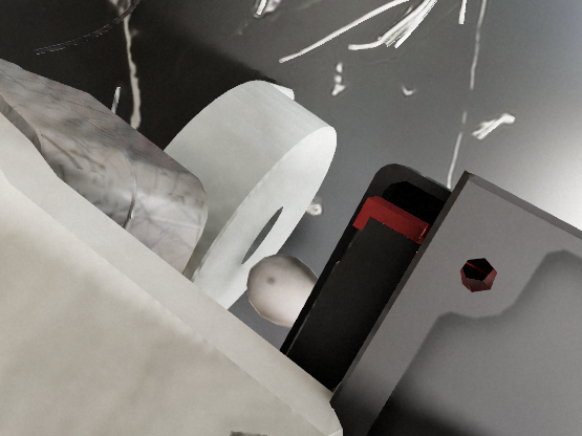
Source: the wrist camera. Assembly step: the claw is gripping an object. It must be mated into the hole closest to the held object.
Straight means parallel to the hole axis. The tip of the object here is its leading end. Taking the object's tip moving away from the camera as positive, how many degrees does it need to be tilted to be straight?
-11°
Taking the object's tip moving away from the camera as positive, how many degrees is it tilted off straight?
11°
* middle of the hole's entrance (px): (262, 235)
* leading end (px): (252, 269)
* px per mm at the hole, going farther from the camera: 0.8
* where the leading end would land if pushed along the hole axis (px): (242, 261)
